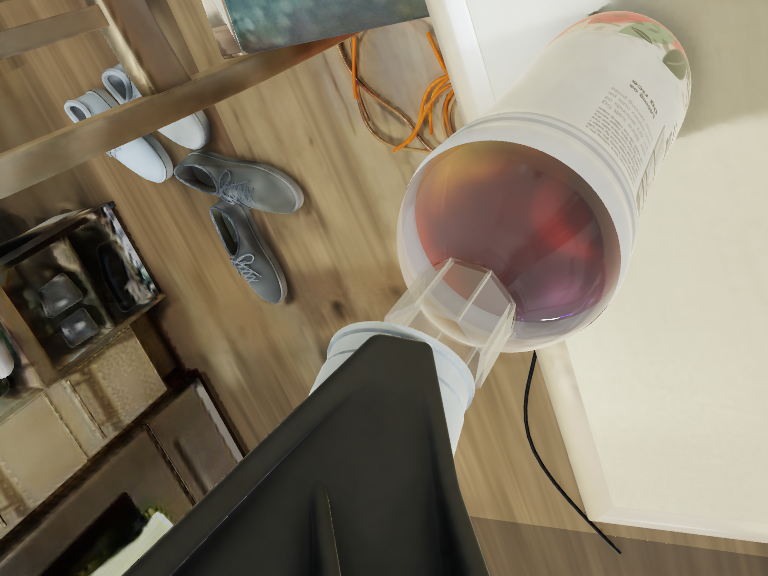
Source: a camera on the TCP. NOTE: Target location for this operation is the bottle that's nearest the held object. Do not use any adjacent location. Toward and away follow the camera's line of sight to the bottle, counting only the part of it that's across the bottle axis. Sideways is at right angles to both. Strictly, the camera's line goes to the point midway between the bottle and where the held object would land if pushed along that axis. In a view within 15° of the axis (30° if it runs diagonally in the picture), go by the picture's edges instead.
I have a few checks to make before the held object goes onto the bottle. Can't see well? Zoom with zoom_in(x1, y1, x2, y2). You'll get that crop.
zoom_in(300, 190, 590, 480)
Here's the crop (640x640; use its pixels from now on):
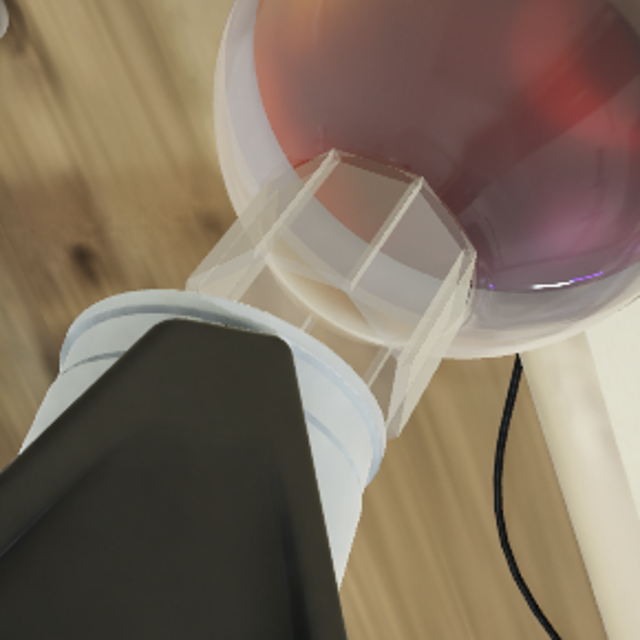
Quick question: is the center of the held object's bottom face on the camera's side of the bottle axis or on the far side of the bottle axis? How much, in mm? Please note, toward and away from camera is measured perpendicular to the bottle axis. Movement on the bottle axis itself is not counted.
camera's side, 0.8 mm
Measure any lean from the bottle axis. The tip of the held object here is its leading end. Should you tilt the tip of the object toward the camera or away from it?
away
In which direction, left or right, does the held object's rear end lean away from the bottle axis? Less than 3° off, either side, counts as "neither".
right
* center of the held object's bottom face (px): (222, 397)
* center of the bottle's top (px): (289, 358)
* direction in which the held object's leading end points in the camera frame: [0.32, -0.73, 0.61]
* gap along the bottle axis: 10.3 mm
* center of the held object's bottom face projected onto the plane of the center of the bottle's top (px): (268, 335)
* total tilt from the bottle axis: 16°
